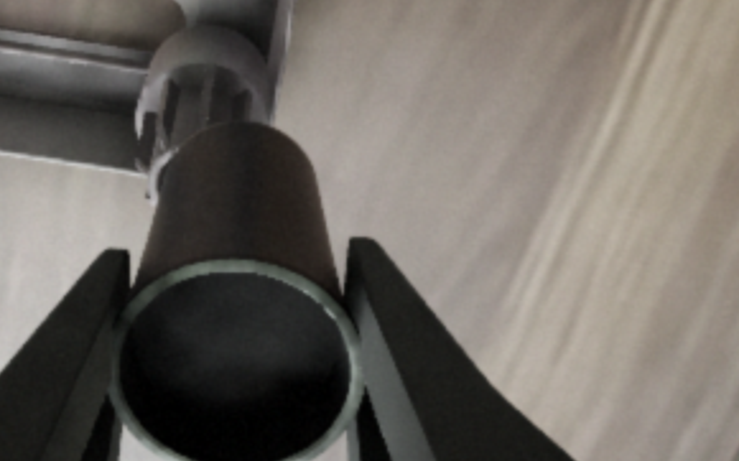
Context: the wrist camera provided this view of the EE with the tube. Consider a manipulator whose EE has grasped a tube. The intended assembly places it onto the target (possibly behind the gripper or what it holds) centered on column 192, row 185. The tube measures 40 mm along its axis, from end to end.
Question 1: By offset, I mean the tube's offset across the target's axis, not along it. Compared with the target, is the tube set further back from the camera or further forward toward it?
Further forward
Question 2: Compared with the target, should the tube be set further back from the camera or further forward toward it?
Further back
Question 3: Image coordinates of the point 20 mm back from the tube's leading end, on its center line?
(238, 264)
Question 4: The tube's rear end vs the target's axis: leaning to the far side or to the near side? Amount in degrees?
0°
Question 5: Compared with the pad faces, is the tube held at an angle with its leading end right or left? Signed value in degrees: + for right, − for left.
0
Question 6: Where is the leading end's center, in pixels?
(240, 186)
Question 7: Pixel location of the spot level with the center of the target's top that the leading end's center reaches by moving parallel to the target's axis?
(241, 170)
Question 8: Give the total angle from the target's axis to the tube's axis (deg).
1°
